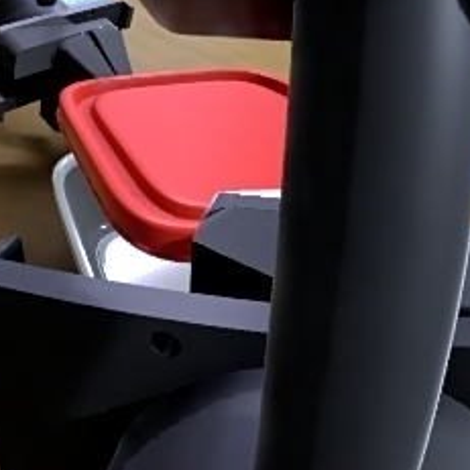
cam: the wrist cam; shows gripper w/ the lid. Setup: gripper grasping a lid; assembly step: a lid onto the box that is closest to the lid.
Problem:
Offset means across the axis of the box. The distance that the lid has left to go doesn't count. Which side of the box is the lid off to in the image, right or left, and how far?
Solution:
Right, 7.0 mm
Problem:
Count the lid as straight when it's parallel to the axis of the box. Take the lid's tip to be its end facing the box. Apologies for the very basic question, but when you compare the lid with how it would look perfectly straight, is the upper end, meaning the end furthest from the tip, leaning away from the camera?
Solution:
Yes
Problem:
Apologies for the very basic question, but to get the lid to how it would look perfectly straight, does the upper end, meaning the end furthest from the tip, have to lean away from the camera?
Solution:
No
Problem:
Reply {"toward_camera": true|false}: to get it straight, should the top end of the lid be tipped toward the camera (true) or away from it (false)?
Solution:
{"toward_camera": true}
